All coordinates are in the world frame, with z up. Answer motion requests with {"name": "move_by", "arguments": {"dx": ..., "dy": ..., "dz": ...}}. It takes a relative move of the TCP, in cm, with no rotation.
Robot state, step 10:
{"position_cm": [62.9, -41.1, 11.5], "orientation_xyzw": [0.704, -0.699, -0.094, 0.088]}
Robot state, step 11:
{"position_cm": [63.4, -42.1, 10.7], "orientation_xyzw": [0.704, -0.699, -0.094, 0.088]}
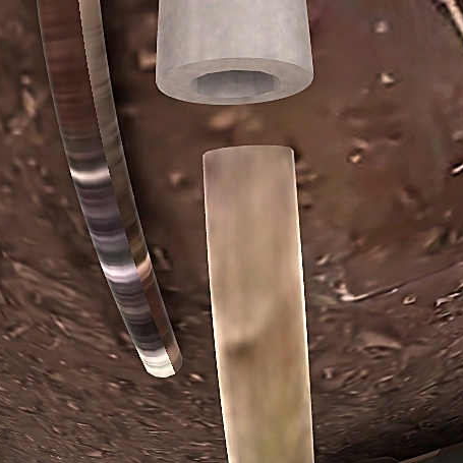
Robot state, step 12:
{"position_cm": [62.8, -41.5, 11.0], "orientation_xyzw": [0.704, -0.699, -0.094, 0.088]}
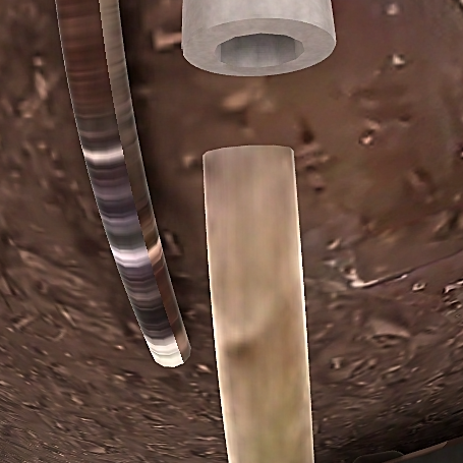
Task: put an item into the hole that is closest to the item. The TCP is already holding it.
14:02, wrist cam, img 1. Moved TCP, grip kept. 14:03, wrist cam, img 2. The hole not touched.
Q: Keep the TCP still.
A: {"name": "move_by", "arguments": {"dx": 0.0, "dy": 0.0, "dz": 0.0}}
